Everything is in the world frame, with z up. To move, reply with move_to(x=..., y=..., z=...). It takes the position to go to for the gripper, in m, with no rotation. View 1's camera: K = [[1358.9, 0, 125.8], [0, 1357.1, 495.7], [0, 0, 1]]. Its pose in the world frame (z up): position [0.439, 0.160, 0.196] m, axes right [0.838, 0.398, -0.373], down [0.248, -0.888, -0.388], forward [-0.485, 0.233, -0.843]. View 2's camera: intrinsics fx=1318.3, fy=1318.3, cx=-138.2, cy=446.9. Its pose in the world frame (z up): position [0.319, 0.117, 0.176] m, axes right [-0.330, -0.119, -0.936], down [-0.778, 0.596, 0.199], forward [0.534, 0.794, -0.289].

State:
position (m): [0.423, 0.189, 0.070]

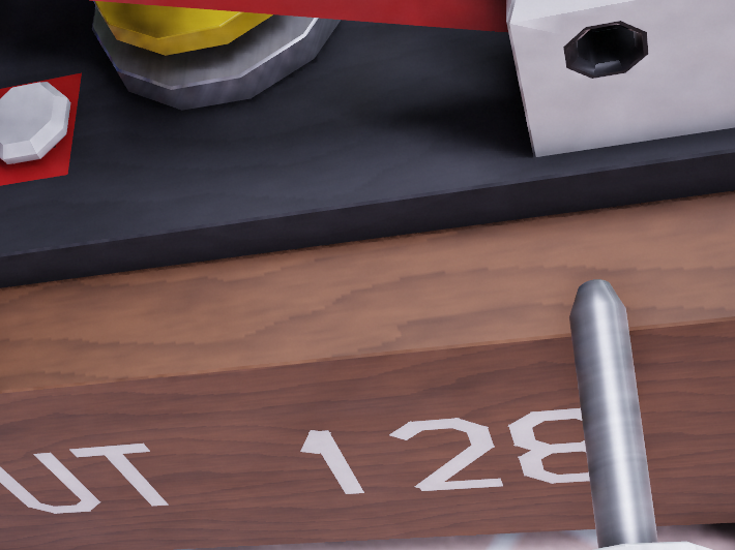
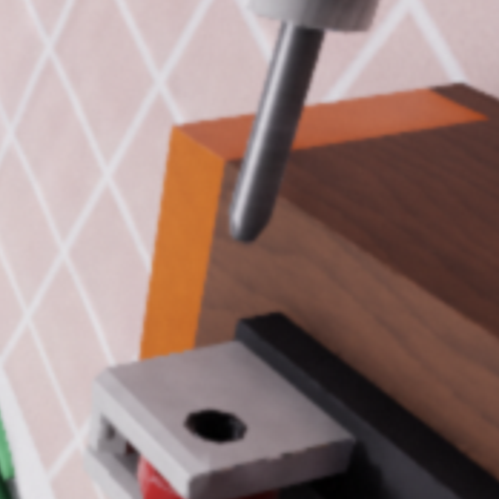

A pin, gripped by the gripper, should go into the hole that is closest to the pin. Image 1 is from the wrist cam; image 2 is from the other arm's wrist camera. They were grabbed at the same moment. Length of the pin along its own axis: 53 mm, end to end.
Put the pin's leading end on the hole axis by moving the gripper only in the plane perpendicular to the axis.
move_to(x=0.425, y=0.190, z=0.067)
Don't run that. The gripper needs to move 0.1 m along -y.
move_to(x=0.423, y=0.089, z=0.070)
